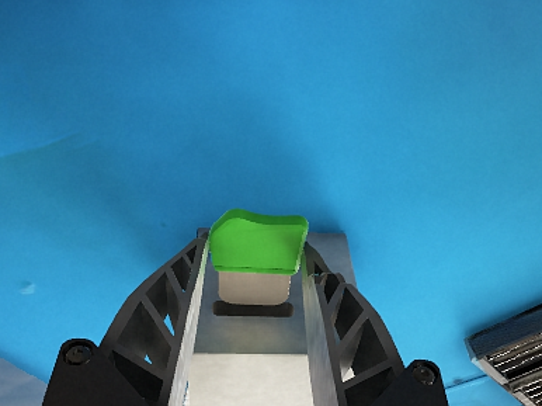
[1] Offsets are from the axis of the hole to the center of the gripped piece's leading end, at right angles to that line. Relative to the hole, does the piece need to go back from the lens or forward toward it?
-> Back from the lens, 1.8 mm.
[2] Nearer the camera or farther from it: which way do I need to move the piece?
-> Farther from it.
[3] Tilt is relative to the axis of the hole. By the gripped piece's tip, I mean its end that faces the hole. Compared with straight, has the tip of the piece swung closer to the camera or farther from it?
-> farther
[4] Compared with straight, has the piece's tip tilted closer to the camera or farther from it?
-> Farther from the camera.
